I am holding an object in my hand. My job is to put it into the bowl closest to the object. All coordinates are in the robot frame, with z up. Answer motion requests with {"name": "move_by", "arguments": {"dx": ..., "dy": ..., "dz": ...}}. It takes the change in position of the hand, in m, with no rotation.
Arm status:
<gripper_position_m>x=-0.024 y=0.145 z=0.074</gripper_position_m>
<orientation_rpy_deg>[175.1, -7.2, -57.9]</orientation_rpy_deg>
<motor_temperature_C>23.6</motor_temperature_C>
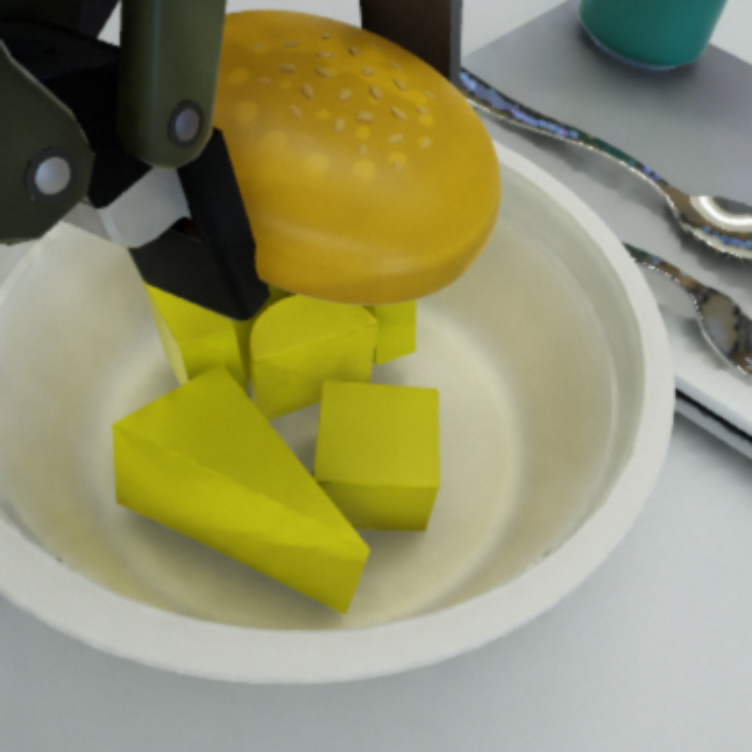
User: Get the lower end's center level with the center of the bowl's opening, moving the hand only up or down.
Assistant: {"name": "move_by", "arguments": {"dx": 0.000, "dy": 0.000, "dz": -0.026}}
